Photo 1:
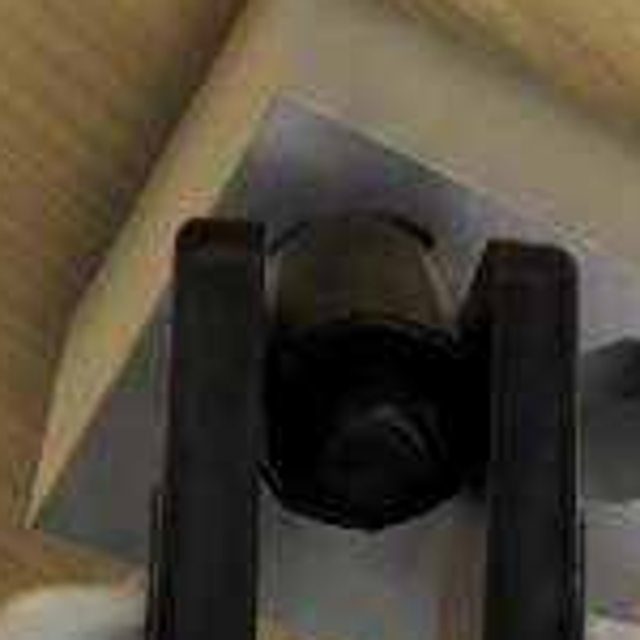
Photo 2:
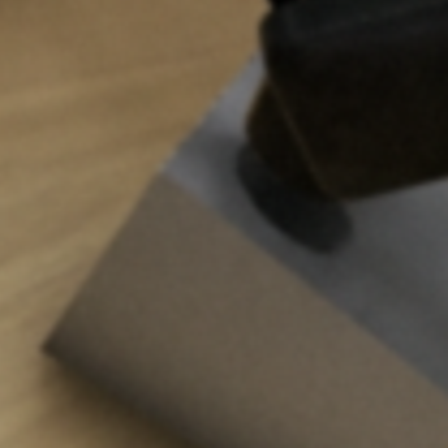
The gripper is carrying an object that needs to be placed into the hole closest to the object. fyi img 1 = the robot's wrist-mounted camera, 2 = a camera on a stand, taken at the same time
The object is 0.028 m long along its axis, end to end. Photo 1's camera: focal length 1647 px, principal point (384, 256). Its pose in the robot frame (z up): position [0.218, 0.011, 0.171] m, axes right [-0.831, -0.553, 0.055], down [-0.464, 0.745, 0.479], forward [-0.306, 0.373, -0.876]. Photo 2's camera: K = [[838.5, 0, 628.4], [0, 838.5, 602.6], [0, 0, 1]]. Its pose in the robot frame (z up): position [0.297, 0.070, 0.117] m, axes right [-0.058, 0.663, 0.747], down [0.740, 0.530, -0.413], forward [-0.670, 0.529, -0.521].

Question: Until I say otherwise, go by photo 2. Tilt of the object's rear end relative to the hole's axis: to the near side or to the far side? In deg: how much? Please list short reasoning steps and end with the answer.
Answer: If it were straight, the object would be seen about 60° from end-on
It's seen about 58° from end-on
Its rear end leans 60 - 58 = 2° to the near side, so its leading end points to the far side
Answer: 2° to the near side
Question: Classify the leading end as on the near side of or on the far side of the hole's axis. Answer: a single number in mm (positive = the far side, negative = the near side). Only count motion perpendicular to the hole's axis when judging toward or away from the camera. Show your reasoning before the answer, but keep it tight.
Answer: Photo 2: leading end at (302, 157), hole at (298, 200)
Photo 1: leading end at (350, 302), hole at (356, 299)
Let g be the gap along the axis, d the offset away from photo 2's camera, and s the offset to the right in photo 2
s ≈ -2.9 mm
In photo 2 it looks 4.7 mm out along the axis: 0.85 g + 0.52 d + 0.01 s = 4.7
In photo 1 it looks -0.5 mm across the axis (right is positive): 0.8 d - 0.61 s = -0.5
Solving: g = 7.3 mm, d = -2.8 mm
Answer: -2.8
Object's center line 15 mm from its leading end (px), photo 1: (360, 380)
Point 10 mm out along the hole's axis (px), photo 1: (361, 357)
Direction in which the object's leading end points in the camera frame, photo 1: [-0.07, -0.39, 0.92]
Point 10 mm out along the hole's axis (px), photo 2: (336, 153)
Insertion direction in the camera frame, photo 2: [-0.75, 0.41, 0.52]
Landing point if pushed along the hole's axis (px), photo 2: (274, 192)
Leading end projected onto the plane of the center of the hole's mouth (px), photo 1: (347, 261)
